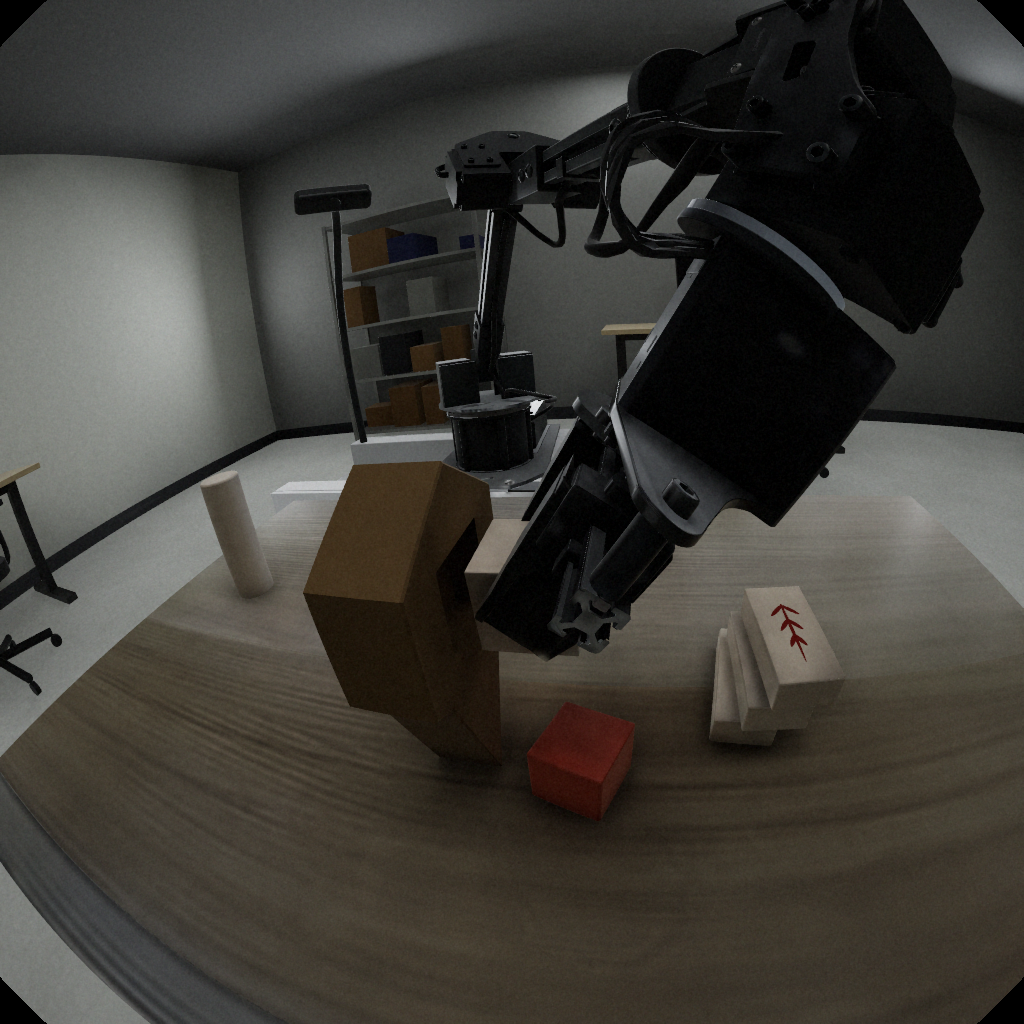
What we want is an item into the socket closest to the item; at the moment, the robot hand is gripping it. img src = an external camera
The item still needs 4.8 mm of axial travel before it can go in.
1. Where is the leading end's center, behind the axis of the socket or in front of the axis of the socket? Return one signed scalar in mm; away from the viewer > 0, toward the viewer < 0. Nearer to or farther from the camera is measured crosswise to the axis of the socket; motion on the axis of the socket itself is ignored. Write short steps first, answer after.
Leading end at [487, 583], socket at [465, 590]
Gap along the axis ≈ 4.8 mm
Pushed straight in, it lands at [472, 582]
Its miss has a component of 6.2 px away from the viewer
Scale that way ≈ 1.15 px/mm
Offset = 6.2 / 1.15 = 5.4 mm
=> 5.4
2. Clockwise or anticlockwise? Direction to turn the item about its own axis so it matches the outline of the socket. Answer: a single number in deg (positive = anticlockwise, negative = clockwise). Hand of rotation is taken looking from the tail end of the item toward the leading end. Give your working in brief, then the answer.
Across its leading end, its midline runs from [479, 543] to [494, 619]
Matched to the socket, that would run from [480, 541] to [494, 621]
So it's rolled about 3° anticlockwise
=> -3
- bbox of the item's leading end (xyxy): [463, 518, 505, 650]
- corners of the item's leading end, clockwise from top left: [492, 518], [505, 592], [482, 650], [463, 572]
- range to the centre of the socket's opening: 13.9 cm
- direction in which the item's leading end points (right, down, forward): [-0.96, 0.01, 0.27]
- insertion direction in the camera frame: [-0.97, 0.00, 0.26]
